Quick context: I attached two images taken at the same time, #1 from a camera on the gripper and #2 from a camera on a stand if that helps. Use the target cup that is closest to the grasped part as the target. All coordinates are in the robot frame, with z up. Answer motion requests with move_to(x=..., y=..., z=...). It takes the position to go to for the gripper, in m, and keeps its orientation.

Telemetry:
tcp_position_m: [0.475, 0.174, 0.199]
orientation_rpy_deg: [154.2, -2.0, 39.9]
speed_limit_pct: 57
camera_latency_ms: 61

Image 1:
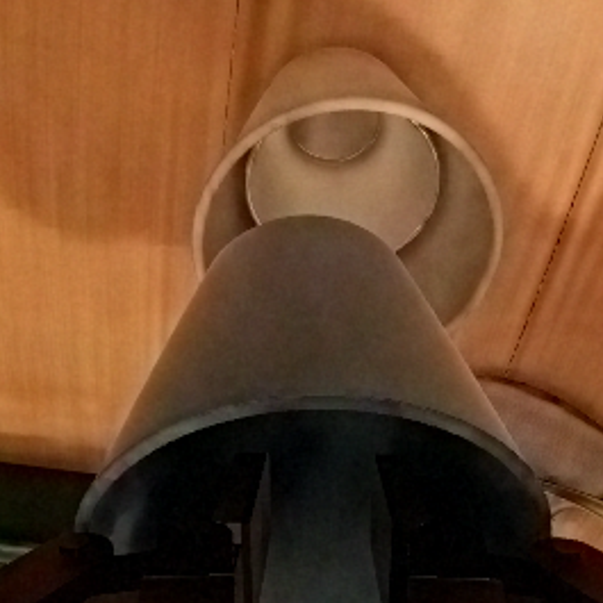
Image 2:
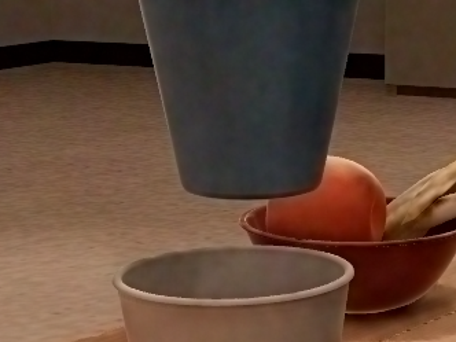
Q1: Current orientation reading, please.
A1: [154.2, -2.0, 39.9]
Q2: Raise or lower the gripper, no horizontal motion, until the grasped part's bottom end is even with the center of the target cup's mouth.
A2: move_to(x=0.475, y=0.174, z=0.165)
